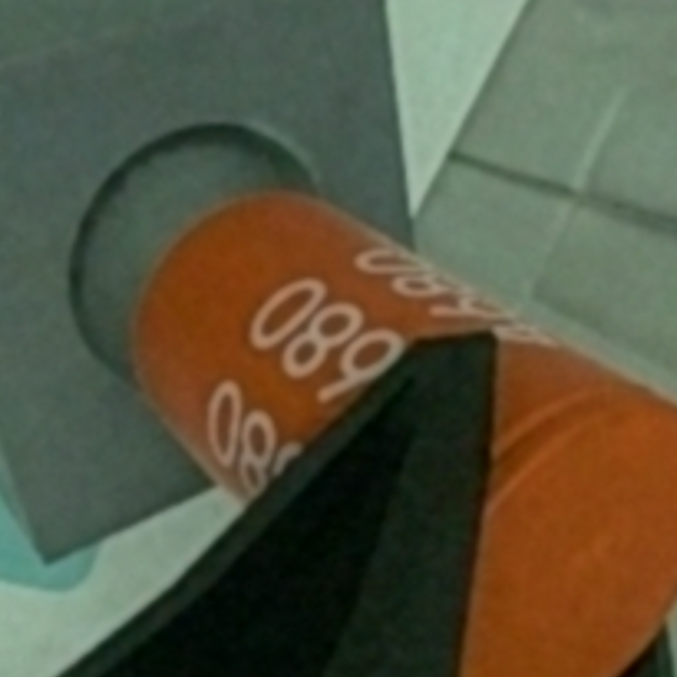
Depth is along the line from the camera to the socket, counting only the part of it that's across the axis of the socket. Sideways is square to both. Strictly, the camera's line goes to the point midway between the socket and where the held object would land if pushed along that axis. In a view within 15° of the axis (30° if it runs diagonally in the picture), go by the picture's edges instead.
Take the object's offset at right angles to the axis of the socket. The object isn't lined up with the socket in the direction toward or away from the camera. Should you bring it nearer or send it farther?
Nearer
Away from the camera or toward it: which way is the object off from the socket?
away
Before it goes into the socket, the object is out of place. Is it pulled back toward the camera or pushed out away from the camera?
Pushed out
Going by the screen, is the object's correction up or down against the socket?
The correction is up on the screen.
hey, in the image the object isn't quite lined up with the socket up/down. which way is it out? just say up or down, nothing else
down
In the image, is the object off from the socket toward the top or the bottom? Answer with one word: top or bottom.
bottom
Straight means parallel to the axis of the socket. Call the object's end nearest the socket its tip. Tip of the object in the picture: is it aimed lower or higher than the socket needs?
higher
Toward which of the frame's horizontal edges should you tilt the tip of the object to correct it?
Toward the bottom edge
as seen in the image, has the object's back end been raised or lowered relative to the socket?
it's been lowered.
